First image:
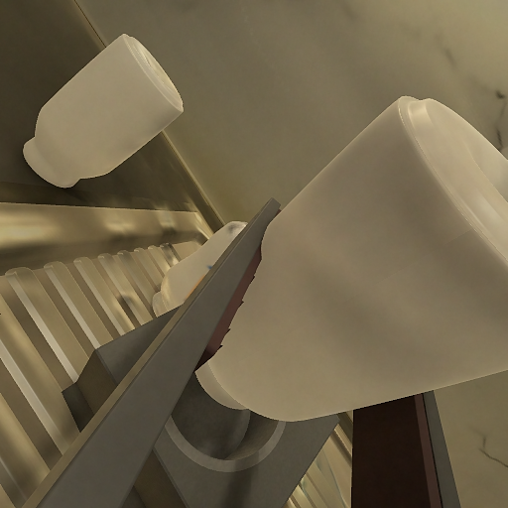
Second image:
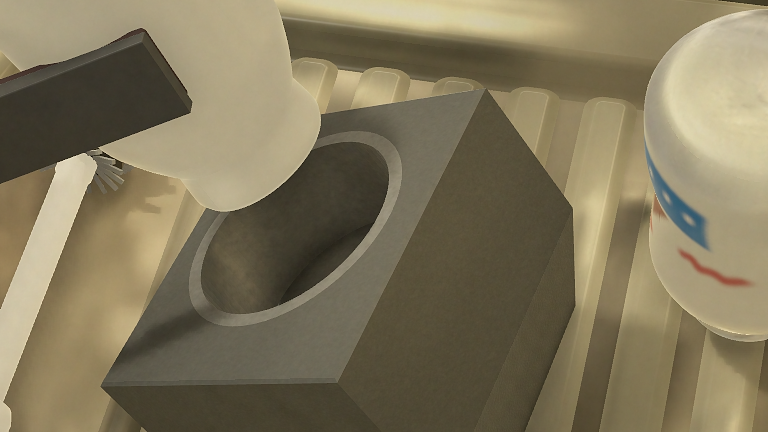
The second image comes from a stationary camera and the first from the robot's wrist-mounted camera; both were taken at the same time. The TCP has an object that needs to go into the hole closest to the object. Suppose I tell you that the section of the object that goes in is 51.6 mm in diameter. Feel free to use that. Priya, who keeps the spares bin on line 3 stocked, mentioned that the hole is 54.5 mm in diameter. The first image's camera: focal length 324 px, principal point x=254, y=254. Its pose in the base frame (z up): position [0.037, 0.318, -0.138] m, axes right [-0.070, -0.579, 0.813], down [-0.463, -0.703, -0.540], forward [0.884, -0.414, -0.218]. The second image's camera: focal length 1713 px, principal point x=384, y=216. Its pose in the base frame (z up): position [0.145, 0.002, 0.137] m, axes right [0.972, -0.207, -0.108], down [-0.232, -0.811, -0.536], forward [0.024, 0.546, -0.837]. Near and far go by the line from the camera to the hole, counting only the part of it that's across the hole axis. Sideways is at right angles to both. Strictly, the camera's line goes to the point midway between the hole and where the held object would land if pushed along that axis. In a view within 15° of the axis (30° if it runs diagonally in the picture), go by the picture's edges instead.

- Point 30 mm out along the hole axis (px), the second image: x=219, y=140
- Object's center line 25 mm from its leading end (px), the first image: x=271, y=336
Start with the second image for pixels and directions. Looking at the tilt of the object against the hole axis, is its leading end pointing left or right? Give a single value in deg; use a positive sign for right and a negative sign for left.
1.6
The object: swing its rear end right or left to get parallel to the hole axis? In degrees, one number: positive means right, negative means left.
1.6
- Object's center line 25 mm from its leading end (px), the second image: x=196, y=83
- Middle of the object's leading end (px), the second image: x=260, y=154
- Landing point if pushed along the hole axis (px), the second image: x=300, y=202
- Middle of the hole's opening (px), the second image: x=293, y=225
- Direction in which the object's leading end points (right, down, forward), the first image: [-0.52, 0.51, 0.68]
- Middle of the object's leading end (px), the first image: x=235, y=357
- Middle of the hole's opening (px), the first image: x=229, y=383
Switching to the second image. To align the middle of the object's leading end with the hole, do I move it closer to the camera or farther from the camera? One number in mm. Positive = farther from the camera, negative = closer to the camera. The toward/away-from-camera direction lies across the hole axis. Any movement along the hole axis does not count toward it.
-6.1
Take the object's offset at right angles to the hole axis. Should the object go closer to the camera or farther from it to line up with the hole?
Closer
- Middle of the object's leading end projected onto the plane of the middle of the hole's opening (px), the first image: x=215, y=370
